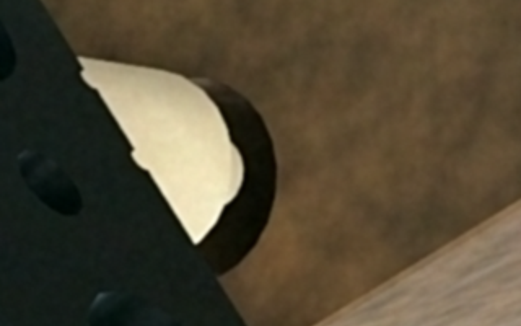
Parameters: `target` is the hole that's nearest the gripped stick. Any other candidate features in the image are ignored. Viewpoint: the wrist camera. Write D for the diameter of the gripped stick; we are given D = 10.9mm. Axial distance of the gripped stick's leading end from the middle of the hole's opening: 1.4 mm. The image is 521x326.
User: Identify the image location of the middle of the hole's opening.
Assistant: [188, 181]
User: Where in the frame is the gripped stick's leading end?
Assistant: [217, 172]
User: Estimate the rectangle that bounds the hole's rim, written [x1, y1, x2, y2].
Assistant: [104, 78, 277, 285]
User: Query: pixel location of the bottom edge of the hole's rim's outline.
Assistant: [169, 283]
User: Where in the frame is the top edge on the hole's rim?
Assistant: [207, 78]
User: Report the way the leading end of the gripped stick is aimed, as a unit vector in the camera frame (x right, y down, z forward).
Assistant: [0.62, 0.11, 0.78]
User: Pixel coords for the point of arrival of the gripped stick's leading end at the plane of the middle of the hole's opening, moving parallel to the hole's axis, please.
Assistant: [229, 174]
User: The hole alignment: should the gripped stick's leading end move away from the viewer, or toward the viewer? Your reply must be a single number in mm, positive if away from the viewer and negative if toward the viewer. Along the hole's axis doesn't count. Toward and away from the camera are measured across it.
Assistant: 2.9
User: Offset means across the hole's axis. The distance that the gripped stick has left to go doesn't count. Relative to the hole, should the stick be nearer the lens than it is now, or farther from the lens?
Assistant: Farther
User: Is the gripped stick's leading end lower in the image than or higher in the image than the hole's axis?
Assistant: Higher
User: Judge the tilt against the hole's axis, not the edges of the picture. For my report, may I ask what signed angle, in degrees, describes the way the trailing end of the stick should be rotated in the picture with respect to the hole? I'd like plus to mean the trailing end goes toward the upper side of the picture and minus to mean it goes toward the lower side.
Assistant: +2.9°
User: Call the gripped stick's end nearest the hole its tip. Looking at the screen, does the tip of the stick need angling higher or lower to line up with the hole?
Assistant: Lower
